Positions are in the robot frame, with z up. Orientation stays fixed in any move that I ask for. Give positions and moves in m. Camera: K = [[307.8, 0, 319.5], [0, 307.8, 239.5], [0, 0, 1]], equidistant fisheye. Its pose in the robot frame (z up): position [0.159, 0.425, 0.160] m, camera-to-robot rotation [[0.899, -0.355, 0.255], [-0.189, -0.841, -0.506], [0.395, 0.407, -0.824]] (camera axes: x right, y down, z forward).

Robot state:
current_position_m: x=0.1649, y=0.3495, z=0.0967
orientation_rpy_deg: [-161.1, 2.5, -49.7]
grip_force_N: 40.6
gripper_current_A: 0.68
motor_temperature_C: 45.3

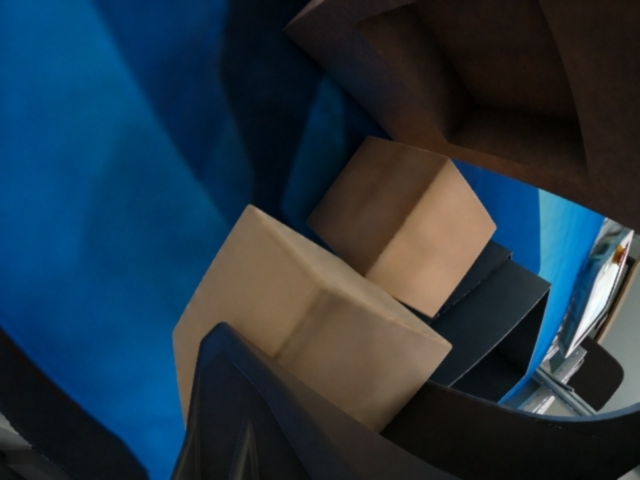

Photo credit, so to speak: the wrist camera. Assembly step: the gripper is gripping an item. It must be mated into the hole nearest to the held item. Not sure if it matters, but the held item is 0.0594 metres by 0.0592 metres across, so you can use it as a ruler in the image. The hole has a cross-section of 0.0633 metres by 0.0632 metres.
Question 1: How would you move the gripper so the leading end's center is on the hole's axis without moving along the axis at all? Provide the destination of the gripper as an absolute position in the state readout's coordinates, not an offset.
x=0.1574, y=0.3595, z=0.1080
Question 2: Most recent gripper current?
0.68 A
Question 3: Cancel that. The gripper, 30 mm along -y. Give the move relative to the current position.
x=0.0000, y=-0.0300, z=0.0000
